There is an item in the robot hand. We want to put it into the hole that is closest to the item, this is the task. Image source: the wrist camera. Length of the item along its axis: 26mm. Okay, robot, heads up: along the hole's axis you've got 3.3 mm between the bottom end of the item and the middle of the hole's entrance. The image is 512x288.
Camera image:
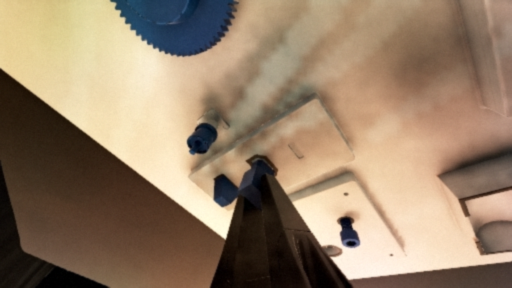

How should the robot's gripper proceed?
Swing the item's tail end 2° right, pivoting on its leading end. Move the item 1 mm left and 2 mm to the far side. Then guide it straight in.
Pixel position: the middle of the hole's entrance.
[263, 167]
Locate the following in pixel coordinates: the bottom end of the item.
[264, 168]
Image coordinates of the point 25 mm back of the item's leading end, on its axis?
[257, 196]
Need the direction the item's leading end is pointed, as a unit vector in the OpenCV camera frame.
[0.21, -0.56, 0.80]
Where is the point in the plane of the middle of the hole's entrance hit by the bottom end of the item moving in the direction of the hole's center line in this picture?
[265, 165]
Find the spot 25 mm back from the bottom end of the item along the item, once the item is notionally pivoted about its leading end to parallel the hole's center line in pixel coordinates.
[259, 196]
